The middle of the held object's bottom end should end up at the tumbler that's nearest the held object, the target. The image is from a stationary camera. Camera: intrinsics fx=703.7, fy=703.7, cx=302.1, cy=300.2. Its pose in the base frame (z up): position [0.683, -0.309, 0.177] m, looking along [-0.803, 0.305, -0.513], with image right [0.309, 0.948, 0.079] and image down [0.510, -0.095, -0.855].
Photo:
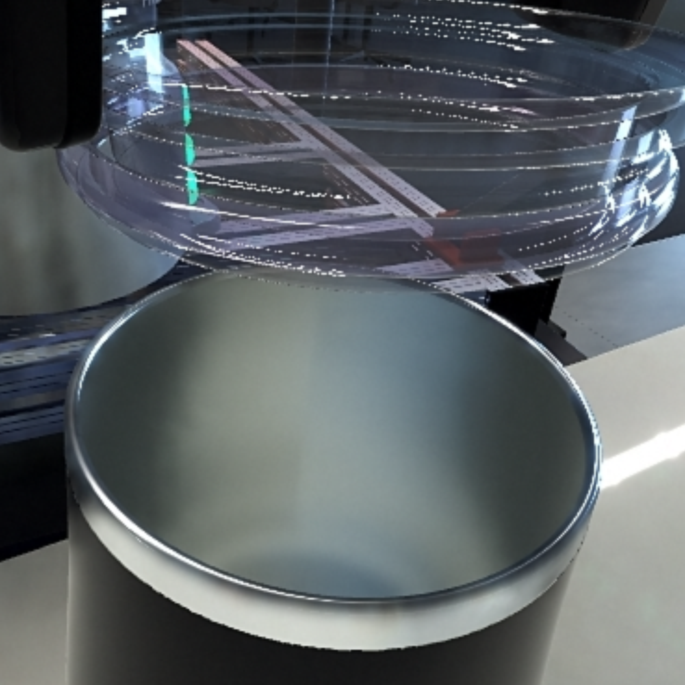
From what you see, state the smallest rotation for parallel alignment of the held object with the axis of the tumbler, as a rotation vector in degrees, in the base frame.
[-2, 3, 0]
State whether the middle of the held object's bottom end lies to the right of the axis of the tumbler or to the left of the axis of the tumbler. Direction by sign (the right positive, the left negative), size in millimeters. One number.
0
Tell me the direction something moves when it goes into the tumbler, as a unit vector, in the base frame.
[0.00, 0.00, -1.00]
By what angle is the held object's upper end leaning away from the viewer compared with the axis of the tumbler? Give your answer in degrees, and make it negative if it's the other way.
2
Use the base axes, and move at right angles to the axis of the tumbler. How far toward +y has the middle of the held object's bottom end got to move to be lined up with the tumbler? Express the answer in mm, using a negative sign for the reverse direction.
0
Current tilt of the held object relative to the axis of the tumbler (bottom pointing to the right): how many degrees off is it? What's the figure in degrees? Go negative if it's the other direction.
3
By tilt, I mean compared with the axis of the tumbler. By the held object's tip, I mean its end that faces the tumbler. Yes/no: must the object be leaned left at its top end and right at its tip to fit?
no
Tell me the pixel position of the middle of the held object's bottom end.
[358, 168]
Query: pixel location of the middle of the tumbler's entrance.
[334, 381]
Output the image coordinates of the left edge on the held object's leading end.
[96, 151]
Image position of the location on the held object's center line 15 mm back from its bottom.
[367, 46]
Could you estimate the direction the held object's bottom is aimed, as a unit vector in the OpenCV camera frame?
[-0.03, 0.88, 0.48]
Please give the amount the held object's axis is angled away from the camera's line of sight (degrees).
72°
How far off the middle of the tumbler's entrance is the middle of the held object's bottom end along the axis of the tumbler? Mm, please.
34 mm
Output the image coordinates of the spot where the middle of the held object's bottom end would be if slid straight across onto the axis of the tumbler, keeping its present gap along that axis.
[361, 170]
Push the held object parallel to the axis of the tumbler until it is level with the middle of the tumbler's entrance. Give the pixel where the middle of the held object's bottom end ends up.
[331, 379]
